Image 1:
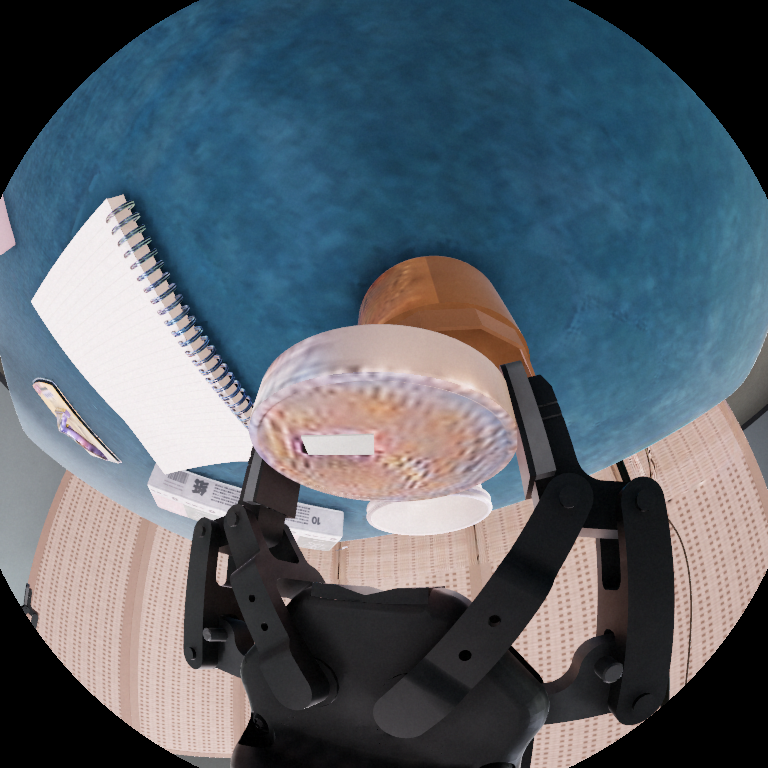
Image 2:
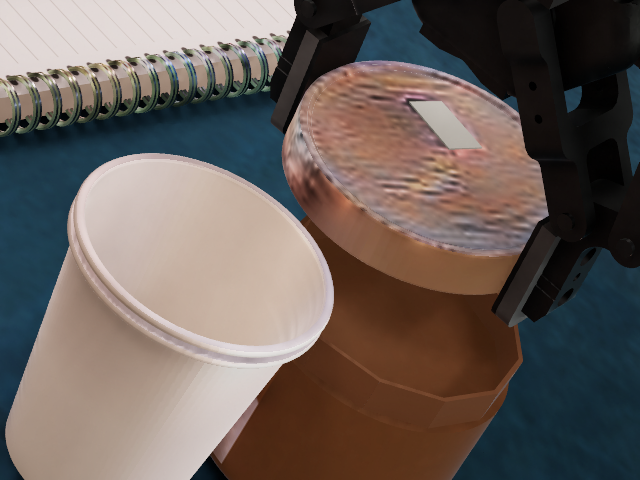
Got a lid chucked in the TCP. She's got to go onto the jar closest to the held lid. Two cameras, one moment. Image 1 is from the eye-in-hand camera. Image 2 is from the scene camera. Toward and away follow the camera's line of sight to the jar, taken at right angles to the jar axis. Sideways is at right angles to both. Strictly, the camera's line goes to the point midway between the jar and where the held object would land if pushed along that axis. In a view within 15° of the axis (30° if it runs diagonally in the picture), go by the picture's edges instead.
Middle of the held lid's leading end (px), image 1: [384, 422]
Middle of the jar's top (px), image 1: [447, 403]
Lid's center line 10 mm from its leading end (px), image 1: [383, 449]
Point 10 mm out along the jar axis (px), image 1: [450, 422]
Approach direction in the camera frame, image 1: [0.01, -0.71, 0.71]
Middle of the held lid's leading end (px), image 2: [419, 193]
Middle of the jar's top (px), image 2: [403, 300]
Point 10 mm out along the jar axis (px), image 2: [418, 276]
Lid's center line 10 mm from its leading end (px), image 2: [431, 167]
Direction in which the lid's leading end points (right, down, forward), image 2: [-0.33, 0.72, 0.61]
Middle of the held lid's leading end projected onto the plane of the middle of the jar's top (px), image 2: [392, 236]
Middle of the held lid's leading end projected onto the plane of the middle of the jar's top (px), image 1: [384, 385]
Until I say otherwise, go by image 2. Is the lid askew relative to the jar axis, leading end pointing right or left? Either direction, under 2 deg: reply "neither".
Right
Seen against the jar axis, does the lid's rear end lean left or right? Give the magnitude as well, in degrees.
Left, 4.6 deg
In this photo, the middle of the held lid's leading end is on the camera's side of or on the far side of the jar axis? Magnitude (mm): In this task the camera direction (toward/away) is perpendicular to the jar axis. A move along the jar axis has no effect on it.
Far side, 25 mm
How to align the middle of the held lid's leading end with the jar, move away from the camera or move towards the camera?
Towards
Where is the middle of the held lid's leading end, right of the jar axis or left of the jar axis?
Left
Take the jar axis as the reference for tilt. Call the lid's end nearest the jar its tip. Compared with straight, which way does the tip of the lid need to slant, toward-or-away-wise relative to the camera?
Toward the camera
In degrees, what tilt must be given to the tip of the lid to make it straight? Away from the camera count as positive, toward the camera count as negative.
-2.6°
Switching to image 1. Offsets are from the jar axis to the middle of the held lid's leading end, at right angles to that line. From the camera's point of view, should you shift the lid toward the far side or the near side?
The far side
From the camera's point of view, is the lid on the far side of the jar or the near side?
The near side
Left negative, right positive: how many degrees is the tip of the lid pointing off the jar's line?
2.4°
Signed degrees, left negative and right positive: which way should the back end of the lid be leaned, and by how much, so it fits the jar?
+2.4°
